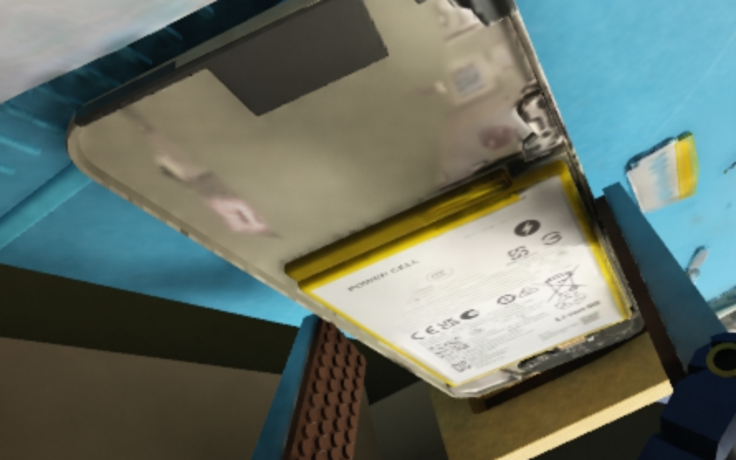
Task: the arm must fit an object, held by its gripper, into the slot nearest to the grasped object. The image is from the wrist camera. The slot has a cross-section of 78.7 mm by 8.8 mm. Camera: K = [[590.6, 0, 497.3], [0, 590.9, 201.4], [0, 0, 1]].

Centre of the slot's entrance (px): (557, 365)
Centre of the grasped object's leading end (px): (550, 362)
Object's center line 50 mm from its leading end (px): (508, 314)
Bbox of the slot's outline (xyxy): [471, 316, 648, 411]
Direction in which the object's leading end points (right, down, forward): [0.33, 0.51, 0.80]
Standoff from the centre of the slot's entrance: 8.8 mm
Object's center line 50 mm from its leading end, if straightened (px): (498, 342)
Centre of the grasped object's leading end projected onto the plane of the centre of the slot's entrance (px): (557, 365)
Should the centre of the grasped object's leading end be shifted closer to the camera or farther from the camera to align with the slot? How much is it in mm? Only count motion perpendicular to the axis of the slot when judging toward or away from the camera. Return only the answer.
Farther, 0.1 mm
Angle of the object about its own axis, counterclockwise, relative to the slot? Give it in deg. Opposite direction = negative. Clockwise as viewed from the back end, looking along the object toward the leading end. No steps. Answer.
-2.9
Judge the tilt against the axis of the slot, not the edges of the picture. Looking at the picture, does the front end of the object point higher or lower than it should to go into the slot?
lower
